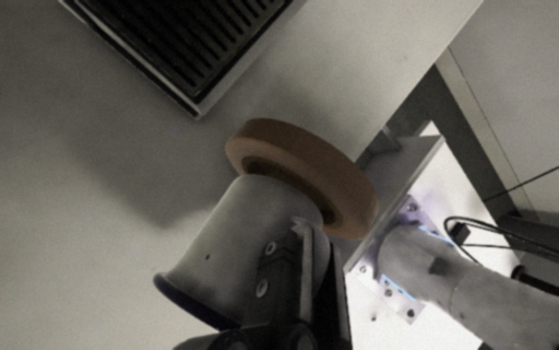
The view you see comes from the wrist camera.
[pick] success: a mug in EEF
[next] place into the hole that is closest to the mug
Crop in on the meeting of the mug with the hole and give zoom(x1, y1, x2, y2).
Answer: zoom(150, 70, 430, 350)
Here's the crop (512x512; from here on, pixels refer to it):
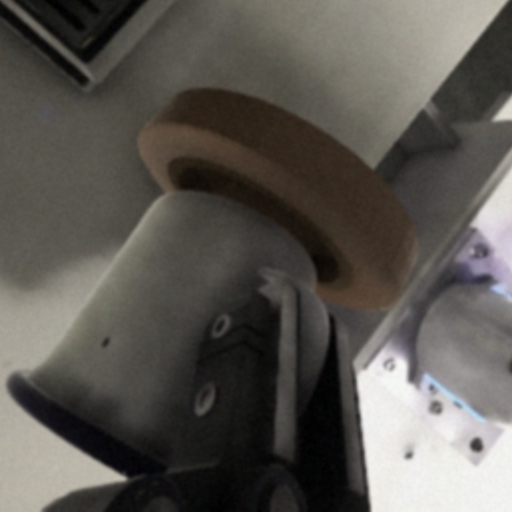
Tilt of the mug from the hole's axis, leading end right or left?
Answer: left
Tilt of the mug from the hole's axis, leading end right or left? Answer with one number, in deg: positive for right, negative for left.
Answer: -7
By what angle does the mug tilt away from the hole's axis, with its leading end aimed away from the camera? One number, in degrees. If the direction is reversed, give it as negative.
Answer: 11
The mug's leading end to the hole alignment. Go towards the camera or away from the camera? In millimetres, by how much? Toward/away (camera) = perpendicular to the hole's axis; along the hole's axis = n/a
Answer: Unclear from this view: probably between 9.0 mm towards and 4.0 mm away. A closer look or another angle would help.
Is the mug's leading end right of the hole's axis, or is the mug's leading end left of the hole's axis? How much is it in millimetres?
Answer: left, 3.7 mm
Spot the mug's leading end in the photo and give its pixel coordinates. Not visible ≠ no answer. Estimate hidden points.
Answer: [233, 243]
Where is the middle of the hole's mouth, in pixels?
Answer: [252, 229]
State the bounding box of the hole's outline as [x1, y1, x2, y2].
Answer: [177, 166, 339, 283]
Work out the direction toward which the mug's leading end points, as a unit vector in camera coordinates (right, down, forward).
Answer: [0.40, -0.75, 0.53]
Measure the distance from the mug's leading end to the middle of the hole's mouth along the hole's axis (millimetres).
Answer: 8.7 mm
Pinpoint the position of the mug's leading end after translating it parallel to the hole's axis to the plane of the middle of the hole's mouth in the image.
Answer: [243, 228]
